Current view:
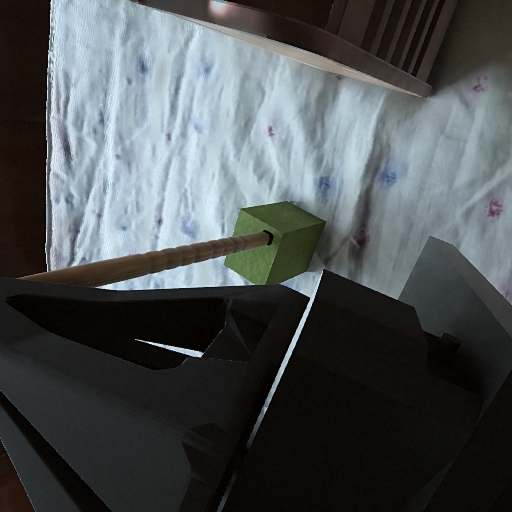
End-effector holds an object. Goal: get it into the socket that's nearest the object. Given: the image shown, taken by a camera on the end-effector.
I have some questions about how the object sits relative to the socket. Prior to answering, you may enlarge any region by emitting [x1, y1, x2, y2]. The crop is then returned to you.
[220, 190, 320, 290]
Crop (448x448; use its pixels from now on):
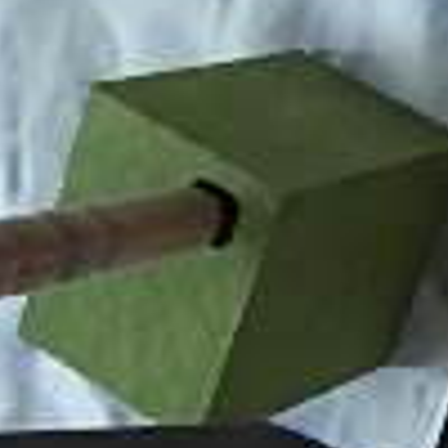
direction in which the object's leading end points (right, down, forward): [0.46, -0.13, 0.88]
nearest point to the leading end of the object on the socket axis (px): (195, 218)
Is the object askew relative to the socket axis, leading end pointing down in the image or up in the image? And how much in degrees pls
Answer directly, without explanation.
down, 1°
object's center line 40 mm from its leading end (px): (24, 254)
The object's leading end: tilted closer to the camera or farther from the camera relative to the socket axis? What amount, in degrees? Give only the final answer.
farther, 8°
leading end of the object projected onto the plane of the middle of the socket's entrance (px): (209, 213)
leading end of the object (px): (194, 217)
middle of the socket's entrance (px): (210, 214)
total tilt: 8°
